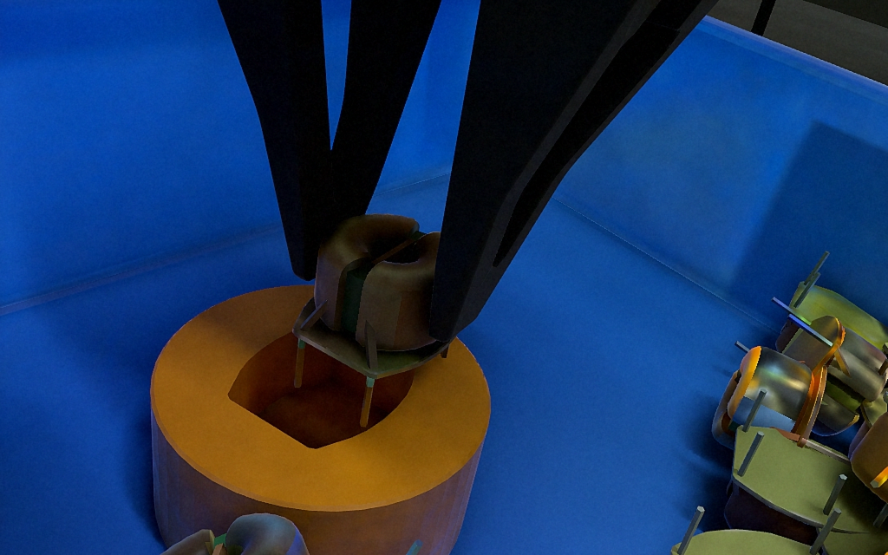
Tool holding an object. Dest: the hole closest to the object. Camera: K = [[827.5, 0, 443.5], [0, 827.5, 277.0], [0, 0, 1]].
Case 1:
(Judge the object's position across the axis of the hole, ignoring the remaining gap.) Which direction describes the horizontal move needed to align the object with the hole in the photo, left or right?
Left

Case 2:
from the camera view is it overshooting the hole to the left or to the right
to the right

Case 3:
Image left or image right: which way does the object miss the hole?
Image right

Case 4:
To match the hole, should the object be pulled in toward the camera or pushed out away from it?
Pulled in
